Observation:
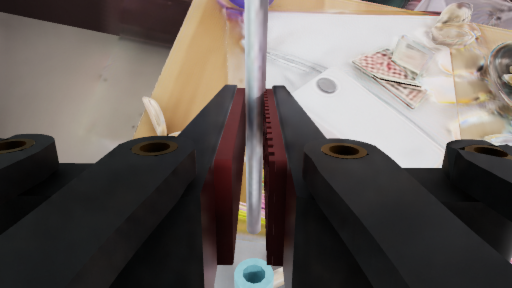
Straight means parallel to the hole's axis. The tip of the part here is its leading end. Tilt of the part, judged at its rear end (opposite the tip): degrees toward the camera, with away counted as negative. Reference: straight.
8.4°
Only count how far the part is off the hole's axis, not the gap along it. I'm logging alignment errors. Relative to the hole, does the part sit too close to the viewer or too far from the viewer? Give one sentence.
It sits too far from the viewer.
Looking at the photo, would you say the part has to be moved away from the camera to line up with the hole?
No
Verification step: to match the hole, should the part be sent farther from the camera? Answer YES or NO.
NO
